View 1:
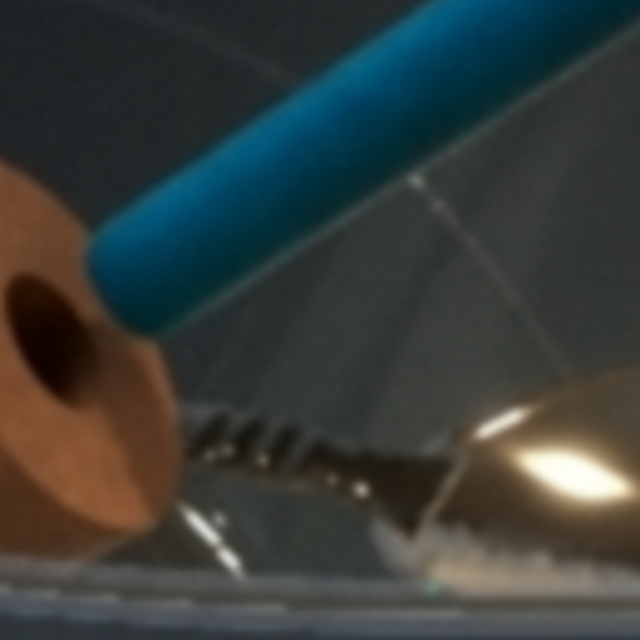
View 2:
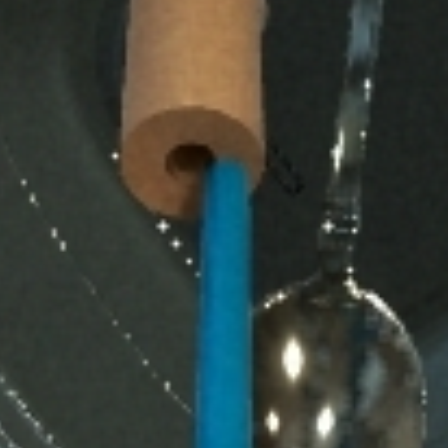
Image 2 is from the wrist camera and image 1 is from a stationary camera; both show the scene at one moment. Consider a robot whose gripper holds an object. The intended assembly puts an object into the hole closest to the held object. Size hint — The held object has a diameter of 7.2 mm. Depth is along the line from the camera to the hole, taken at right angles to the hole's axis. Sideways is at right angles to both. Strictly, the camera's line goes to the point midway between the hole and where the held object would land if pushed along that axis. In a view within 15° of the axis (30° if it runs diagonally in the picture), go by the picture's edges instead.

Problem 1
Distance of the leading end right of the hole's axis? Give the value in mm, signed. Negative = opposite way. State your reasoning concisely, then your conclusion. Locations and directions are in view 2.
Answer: Leading end at [226, 175], hole at [191, 164]
Gap along the axis ≈ 2.2 mm
Pushed straight in, it lands at [226, 166]
Its miss has a component of 35.2 px right
Scale that way ≈ 6.2 px/mm
Offset = 35.2 / 6.2 = 5.7 mm
So: 5.7
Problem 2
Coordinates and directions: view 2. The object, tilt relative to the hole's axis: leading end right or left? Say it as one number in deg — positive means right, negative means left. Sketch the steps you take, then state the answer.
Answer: Leading end at [226, 175]
50 mm back along its center line: [223, 391]
If it were straight, that would be at [229, 410]
The difference has a component of 5.6 px left
At about 7.37 px/mm, that's 5.6 / 7.37 = 0.8 mm
Its rear end leans asin(0.8 / 50) = 1° that way, so its leading end points right
So: 1
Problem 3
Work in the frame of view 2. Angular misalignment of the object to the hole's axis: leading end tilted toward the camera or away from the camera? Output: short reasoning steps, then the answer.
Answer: Leading end at [226, 175]
50 mm back along its center line: [223, 391]
If it were straight, that would be at [229, 410]
The difference has a component of 17.8 px toward the camera
At about 5.12 px/mm, that's 17.8 / 5.12 = 3.5 mm
Its rear end leans asin(3.5 / 50) = 4° that way, so its leading end points away from the camera
So: Away
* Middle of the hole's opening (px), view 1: [54, 342]
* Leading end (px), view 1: [118, 292]
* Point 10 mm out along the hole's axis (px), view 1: [194, 263]
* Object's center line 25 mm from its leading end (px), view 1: [457, 66]
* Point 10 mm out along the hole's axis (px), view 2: [190, 204]
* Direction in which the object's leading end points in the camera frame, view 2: [0.04, -0.57, 0.82]
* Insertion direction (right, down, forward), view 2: [0.03, -0.62, 0.78]
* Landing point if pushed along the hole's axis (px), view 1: [88, 309]
